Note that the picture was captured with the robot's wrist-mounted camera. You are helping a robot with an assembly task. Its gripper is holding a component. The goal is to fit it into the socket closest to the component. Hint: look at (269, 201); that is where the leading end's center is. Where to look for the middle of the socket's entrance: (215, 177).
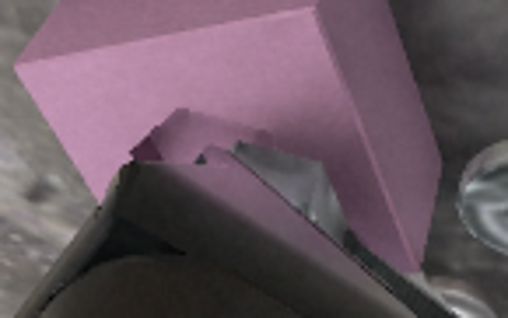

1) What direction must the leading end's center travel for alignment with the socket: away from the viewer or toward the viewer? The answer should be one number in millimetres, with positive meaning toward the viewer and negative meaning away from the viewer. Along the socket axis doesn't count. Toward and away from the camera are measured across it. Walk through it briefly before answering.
Leading end at (269, 201), socket at (215, 177)
Gap along the axis ≈ 2.7 mm
Pushed straight in, it lands at (274, 187)
Its miss has a component of 12.3 px toward the viewer
Scale that way ≈ 5.0 px/mm
Offset = 12.3 / 5.0 = 2.5 mm
=> -2.5
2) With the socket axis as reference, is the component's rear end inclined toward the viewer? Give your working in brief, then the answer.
If it were straight, the component would be seen about 47° from end-on
It's seen about 42° from end-on
Its rear end leans 47 - 42 = 5° toward the viewer, so its leading end points away from the viewer
=> Yes
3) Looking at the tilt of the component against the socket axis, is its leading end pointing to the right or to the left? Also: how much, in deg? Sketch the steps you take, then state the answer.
Leading end at (269, 201)
10 mm back along its center line: (252, 252)
If it were straight, that would be at (249, 255)
The difference has a component of 2.0 px to the right
At about 7.91 px/mm, that's 2.0 / 7.91 = 0.3 mm
Its rear end leans asin(0.3 / 10) = 2° that way, so its leading end points to the left
=> Left, 2°
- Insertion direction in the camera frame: [0.29, -0.69, 0.66]
